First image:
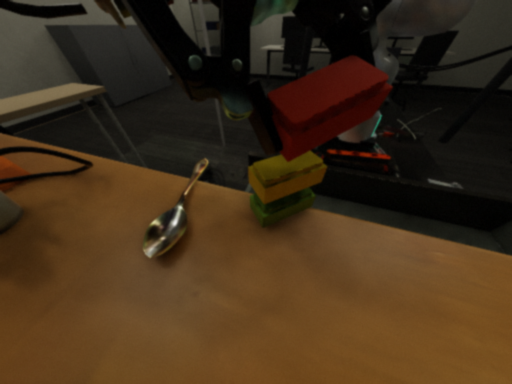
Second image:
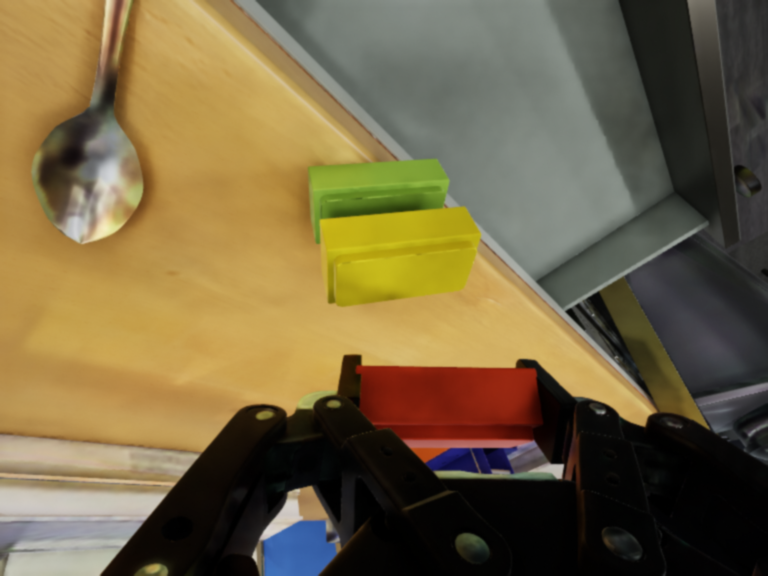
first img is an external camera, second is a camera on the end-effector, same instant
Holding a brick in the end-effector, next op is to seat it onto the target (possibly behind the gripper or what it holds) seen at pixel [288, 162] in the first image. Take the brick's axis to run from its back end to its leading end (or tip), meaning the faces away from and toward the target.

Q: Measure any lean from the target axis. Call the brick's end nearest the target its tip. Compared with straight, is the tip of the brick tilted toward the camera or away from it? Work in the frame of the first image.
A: The tip is tilted 19° away from the camera.
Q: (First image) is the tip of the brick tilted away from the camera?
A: yes
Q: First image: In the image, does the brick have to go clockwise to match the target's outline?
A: Yes.
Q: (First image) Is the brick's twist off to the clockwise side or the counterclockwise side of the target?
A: counterclockwise
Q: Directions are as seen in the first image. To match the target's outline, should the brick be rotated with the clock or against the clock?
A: with
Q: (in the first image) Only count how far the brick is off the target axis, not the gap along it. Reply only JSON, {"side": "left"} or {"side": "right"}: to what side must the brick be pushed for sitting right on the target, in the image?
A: {"side": "left"}
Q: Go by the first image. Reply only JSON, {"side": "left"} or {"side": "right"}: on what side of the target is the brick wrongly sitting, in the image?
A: {"side": "right"}
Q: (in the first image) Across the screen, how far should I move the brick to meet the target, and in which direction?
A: 13 mm to the left
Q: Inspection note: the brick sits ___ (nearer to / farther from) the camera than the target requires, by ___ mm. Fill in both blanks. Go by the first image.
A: Nearer to, 9 mm
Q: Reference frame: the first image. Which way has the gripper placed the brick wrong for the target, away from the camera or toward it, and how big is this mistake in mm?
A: Toward the camera, 9 mm.
